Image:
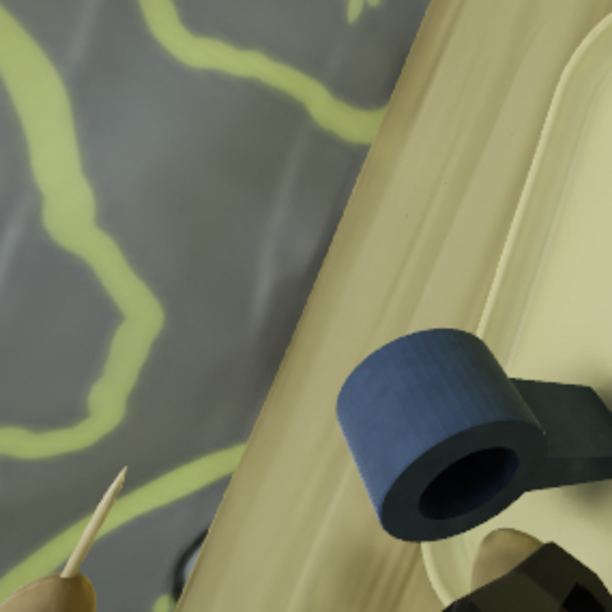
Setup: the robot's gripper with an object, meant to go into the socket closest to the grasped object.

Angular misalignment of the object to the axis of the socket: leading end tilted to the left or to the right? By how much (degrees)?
Right, 2°
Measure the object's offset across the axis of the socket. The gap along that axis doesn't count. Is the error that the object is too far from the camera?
Yes
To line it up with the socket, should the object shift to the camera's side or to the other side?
the camera's side
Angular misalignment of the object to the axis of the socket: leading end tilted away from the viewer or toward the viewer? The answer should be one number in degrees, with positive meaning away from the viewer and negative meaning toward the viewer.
-4
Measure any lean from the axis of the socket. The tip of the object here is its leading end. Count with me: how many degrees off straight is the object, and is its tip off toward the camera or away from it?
4 degrees, toward the camera.
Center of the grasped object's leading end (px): [492, 532]
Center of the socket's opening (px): [470, 483]
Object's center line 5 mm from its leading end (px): [501, 551]
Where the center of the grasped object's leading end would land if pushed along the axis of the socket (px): [471, 494]
